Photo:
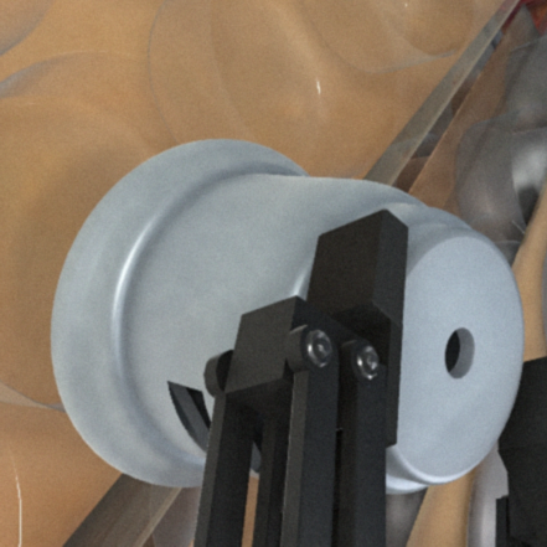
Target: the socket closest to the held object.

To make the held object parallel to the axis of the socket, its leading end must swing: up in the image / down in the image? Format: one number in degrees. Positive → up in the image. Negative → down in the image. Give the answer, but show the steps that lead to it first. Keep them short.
Leading end at (221, 305)
50 mm back along its center line: (347, 330)
If it were straight, that would be at (357, 289)
The difference has a component of 36.6 px down in the image
At about 4.41 px/mm, that's 36.6 / 4.41 = 8.3 mm
Its rear end leans asin(8.3 / 50) = 10° that way, so its leading end points up in the image
=> -10

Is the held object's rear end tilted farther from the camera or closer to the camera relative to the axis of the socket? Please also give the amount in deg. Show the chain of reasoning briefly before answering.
Leading end at (221, 305)
50 mm back along its center line: (347, 330)
If it were straight, that would be at (357, 289)
The difference has a component of 13.9 px closer to the camera
At about 2.94 px/mm, that's 13.9 / 2.94 = 4.7 mm
Its rear end leans asin(4.7 / 50) = 5° that way, so its leading end points farther from the camera
=> 5 deg closer

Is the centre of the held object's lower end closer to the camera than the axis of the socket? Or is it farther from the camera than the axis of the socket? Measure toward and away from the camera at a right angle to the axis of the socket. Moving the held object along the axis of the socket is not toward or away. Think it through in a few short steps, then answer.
Leading end at (221, 305), socket at (134, 224)
Gap along the axis ≈ 17.1 mm
Pushed straight in, it lands at (184, 309)
Its miss has a component of 37.9 px farther from the camera
Scale that way ≈ 3.1 px/mm
Offset = 37.9 / 3.1 = 12.2 mm
=> farther

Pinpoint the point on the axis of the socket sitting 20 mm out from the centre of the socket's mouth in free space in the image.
(176, 213)

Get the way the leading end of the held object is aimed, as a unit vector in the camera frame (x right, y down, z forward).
[-0.74, 0.04, 0.67]
